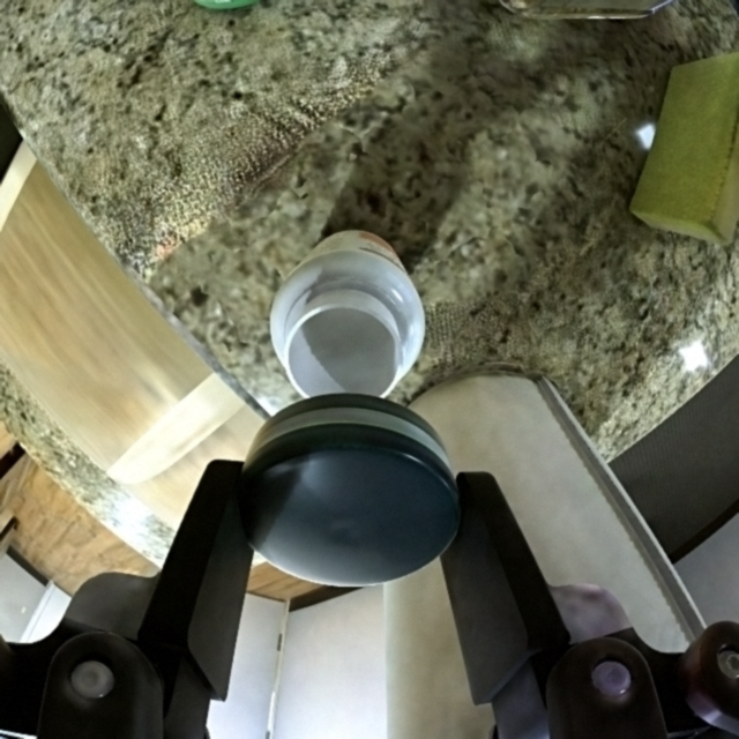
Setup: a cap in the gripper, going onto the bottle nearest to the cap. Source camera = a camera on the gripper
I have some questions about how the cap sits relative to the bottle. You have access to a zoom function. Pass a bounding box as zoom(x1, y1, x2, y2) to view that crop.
zoom(170, 280, 520, 630)
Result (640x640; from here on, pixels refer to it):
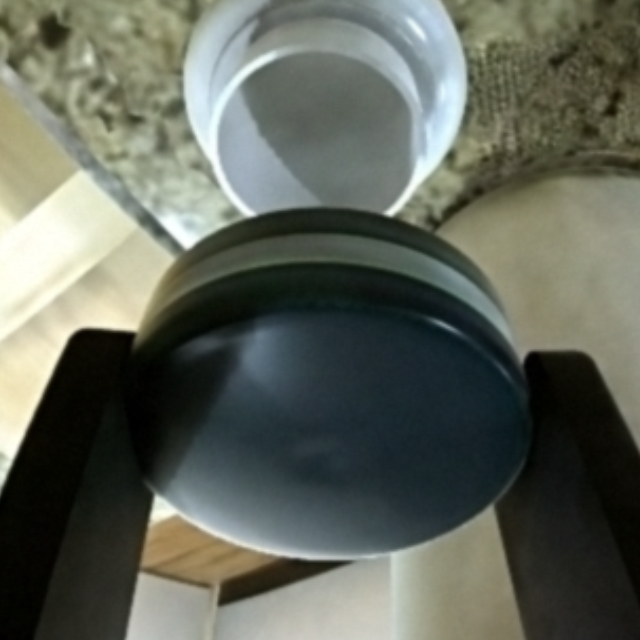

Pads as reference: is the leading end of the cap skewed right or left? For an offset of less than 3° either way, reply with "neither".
neither

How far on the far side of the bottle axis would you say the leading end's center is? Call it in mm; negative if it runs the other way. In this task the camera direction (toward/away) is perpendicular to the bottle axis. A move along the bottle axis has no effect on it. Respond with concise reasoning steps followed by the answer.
Leading end at (326, 364), bottle at (317, 148)
Gap along the axis ≈ 34.3 mm
Pushed straight on, it lands at (334, 207)
Its miss has a component of 57.3 px away from the camera
Scale that way ≈ 6.03 px/mm
Offset = 57.3 / 6.03 = 9.5 mm
Final answer: 9.5

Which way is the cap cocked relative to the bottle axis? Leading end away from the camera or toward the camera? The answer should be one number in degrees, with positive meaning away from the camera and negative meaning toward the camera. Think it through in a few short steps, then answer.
If it were straight, the cap would be seen about 43° from end-on
It's seen about 43° from end-on
Its back end leans 43 - 43 = 0°
Final answer: 0
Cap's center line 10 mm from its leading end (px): (323, 433)
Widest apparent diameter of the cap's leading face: 369 px
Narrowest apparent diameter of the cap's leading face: 271 px
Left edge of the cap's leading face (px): (144, 346)
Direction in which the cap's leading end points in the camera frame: [-0.02, -0.44, 0.90]
